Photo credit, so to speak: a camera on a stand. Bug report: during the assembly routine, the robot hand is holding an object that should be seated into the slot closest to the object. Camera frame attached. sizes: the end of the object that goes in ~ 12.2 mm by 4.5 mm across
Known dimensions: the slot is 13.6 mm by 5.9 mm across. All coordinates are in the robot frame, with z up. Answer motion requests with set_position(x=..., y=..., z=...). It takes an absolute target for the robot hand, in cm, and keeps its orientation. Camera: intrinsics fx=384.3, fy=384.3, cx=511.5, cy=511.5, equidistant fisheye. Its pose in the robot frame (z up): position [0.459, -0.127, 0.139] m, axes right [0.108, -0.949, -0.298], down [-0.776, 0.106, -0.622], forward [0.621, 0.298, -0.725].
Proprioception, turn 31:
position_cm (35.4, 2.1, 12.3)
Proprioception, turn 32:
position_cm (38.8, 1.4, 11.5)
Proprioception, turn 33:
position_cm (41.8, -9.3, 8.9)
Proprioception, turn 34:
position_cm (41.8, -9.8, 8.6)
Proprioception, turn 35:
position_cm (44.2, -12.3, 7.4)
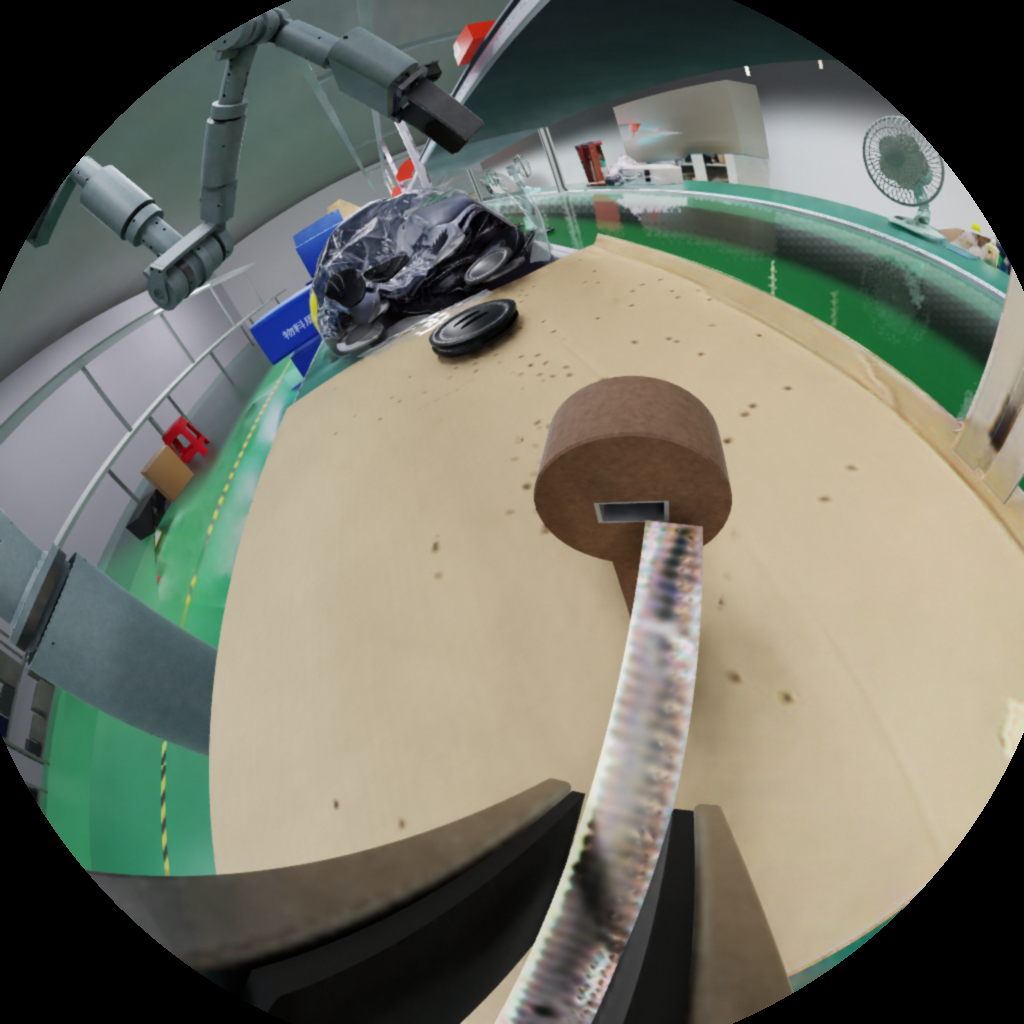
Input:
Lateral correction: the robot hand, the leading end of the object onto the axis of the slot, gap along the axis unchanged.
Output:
set_position(x=44.3, y=-11.4, z=7.6)

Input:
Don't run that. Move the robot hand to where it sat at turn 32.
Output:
set_position(x=38.8, y=1.4, z=11.5)

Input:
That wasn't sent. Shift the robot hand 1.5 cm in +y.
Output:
set_position(x=44.2, y=-10.8, z=7.4)
